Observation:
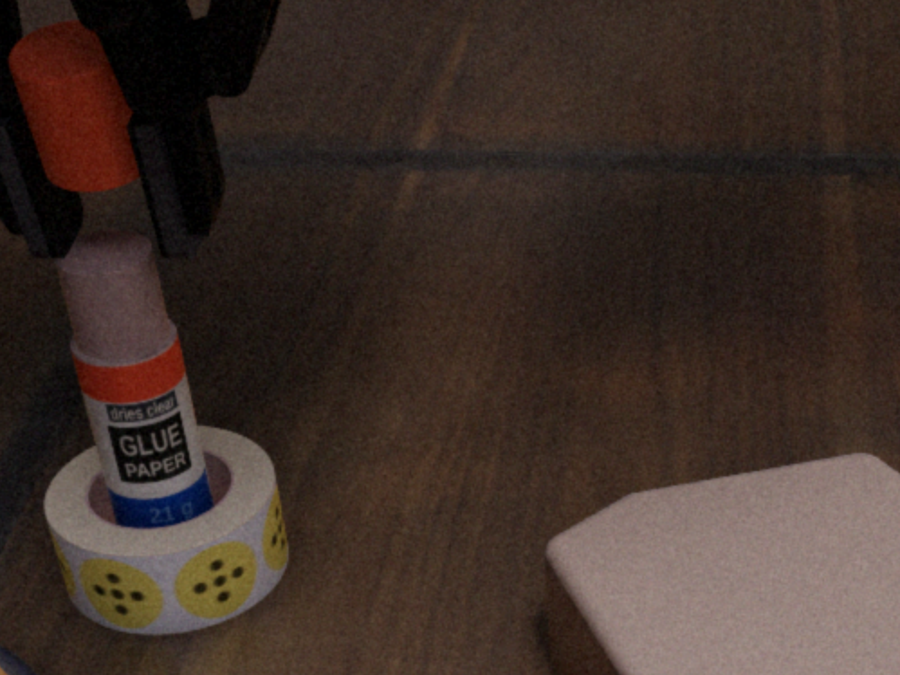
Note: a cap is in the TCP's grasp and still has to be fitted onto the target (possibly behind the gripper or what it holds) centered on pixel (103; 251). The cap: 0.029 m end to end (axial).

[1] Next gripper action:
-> Swing the cap's upper end 4° to the right and 8° away from the viewer, pivoting on its lower end. Shift the cap 0.46 cm to the left. Then push it straight on.
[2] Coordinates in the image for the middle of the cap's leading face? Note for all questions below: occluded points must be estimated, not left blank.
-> (101, 159)
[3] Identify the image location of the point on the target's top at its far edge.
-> (98, 230)
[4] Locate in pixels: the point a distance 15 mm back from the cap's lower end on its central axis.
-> (83, 102)
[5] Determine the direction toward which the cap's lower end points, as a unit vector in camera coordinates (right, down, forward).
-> [0.05, 0.63, 0.77]
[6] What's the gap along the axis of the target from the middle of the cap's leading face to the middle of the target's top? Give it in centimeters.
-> 2.30 cm
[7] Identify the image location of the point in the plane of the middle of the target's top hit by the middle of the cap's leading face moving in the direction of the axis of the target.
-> (121, 248)
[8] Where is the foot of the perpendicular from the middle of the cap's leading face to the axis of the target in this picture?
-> (82, 162)
